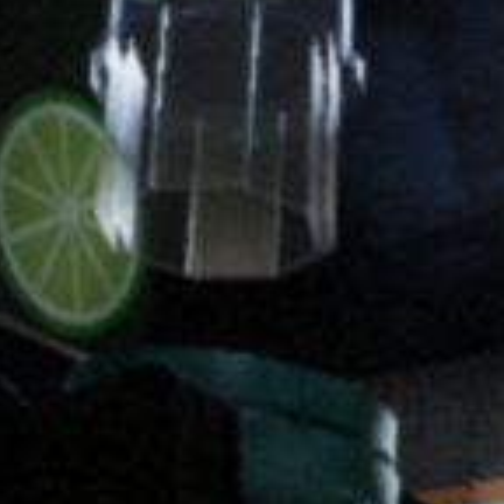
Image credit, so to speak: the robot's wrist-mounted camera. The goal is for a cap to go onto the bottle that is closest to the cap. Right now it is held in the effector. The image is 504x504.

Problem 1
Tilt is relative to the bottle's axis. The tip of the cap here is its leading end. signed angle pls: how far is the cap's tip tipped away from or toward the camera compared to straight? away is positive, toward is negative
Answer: -2°
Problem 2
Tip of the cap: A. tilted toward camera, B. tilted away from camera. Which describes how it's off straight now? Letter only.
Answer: A
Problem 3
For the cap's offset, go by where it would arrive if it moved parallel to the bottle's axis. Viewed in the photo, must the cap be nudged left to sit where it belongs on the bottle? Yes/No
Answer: Yes
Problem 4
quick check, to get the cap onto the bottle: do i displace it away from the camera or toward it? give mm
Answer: away from the camera, 9.9 mm
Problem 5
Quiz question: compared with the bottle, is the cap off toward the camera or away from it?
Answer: Toward it
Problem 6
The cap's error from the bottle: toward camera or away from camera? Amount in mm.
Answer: Toward camera, 9.9 mm.
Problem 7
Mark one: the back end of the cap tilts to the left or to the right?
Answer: left
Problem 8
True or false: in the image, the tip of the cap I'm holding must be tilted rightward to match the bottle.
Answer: False
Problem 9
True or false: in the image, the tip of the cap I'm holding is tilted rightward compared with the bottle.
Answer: True
